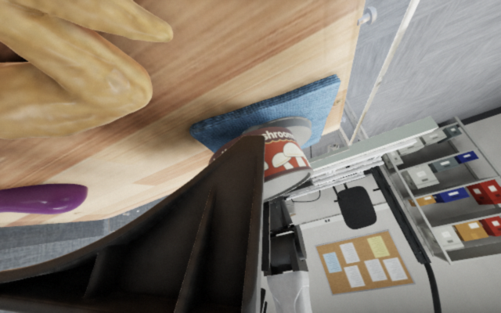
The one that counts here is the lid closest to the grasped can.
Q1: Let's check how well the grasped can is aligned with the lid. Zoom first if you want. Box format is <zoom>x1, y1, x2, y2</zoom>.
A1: <zoom>130, 0, 400, 270</zoom>
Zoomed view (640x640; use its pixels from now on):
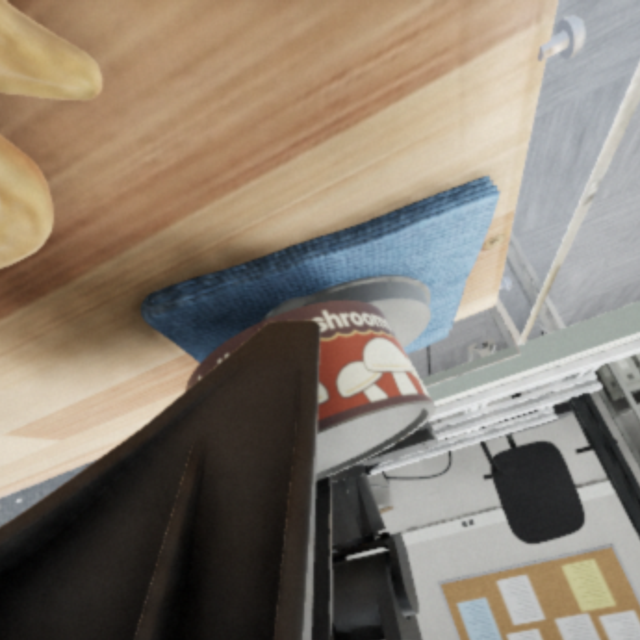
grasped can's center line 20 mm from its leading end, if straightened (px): [306, 428]
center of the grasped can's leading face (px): [289, 367]
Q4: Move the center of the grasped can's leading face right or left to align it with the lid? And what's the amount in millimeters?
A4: 21.3 mm right
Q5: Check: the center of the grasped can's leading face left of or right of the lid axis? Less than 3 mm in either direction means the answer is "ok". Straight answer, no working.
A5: left
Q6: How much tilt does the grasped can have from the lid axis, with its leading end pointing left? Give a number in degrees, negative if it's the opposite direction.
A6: 7
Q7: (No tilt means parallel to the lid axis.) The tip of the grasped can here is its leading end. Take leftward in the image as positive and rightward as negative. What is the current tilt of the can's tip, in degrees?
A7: 7°
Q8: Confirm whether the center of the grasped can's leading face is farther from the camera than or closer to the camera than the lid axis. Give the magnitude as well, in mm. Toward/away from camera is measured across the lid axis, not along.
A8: 26.1 mm closer
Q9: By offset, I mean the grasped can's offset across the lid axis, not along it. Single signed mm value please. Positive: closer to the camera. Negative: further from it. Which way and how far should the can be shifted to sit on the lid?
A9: -26.1
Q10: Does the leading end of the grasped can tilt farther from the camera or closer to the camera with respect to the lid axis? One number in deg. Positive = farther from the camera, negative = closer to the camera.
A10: 2
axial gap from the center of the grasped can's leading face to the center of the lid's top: 10.2 mm
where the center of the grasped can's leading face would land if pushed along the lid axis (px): [281, 338]
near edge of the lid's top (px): [344, 310]
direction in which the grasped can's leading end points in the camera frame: [-0.36, -0.85, 0.39]
